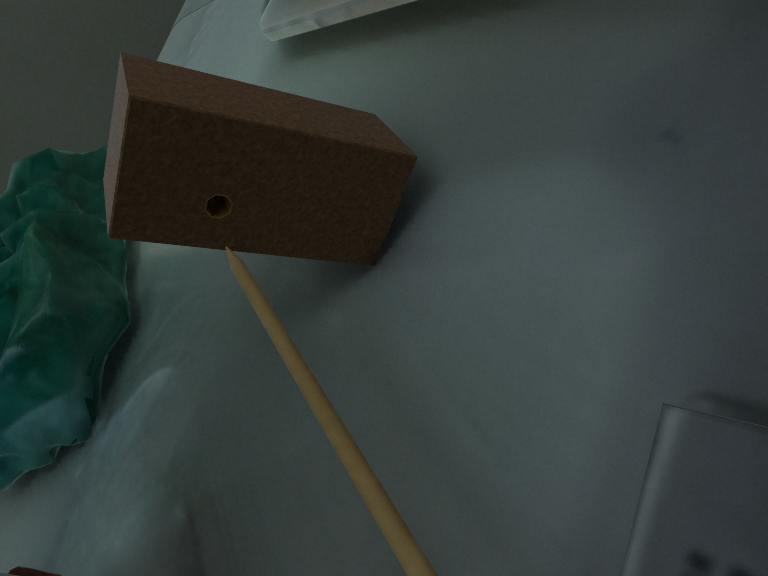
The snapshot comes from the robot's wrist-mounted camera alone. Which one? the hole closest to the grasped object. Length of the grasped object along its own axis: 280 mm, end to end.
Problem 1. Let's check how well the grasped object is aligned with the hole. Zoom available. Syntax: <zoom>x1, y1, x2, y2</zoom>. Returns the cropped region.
<zoom>120, 160, 280, 320</zoom>
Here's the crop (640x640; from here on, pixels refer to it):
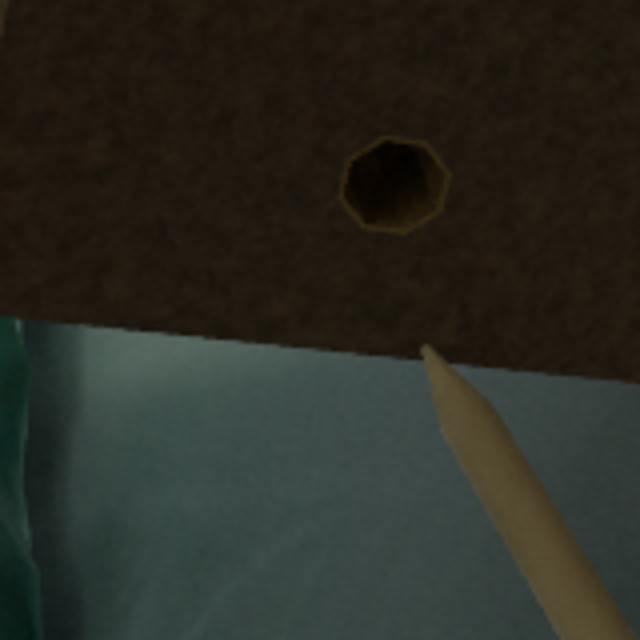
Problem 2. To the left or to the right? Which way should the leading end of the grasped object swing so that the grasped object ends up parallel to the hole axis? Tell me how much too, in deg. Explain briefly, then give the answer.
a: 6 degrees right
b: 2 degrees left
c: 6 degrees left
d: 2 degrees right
Leading end at (425, 348)
30 mm back along its center line: (546, 549)
If it were straight, that would be at (507, 577)
The difference has a component of 46.1 px to the right
At about 15.18 px/mm, that's 46.1 / 15.18 = 3.0 mm
Its back end leans asin(3.0 / 30) = 6° that way, so its leading end points to the left
Answer: a
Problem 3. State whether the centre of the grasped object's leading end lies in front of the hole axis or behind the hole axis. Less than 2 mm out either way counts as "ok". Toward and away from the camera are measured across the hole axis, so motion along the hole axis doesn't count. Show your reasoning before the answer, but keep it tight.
Leading end at (425, 348), hole at (394, 185)
Gap along the axis ≈ 30.6 mm
Pushed straight in, it lands at (360, 164)
Its miss has a component of 31.0 px toward the viewer
Scale that way ≈ 10.44 px/mm
Offset = 31.0 / 10.44 = 3.0 mm
Answer: In front
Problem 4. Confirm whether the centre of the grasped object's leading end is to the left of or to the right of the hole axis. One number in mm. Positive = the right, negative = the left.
-2.1
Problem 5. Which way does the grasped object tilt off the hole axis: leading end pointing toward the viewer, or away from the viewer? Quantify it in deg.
Away, 2 degrees
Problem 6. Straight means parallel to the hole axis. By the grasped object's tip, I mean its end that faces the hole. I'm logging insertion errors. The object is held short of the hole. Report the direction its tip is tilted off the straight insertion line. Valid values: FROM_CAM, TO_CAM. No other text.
FROM_CAM
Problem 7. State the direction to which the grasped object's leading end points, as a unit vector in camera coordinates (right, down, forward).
[-0.46, -0.50, 0.73]
